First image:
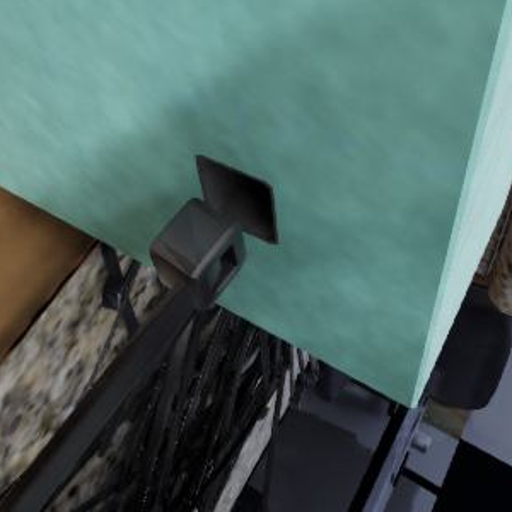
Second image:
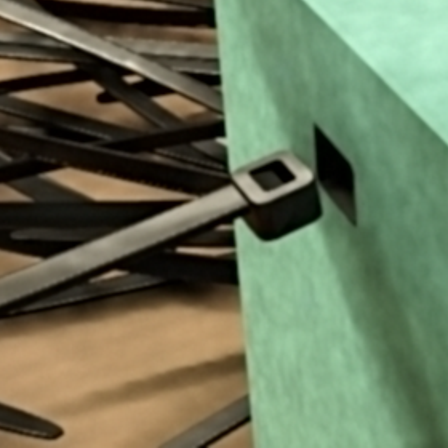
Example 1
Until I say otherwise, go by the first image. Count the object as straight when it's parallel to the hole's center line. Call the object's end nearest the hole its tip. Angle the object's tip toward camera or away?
away
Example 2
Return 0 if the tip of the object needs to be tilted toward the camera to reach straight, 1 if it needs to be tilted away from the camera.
1
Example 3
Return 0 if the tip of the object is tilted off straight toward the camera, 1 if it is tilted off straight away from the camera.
0
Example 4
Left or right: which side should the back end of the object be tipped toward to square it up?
Right
